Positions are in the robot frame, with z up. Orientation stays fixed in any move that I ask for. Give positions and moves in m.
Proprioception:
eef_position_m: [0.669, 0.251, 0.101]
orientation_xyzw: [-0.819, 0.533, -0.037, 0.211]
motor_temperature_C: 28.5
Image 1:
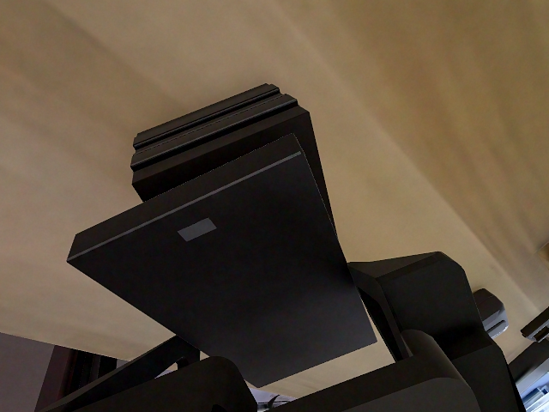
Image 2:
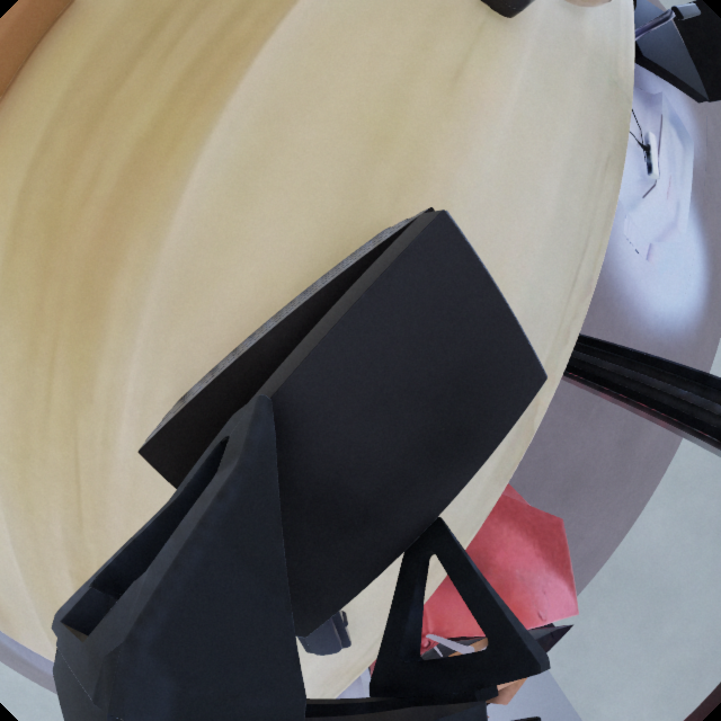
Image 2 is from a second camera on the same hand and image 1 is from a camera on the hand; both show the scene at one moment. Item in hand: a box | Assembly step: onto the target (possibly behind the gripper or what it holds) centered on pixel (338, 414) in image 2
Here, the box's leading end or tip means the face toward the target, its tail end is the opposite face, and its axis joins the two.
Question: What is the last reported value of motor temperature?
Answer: 28.5 C
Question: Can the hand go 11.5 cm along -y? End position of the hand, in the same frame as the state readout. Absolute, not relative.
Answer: [0.669, 0.136, 0.101]
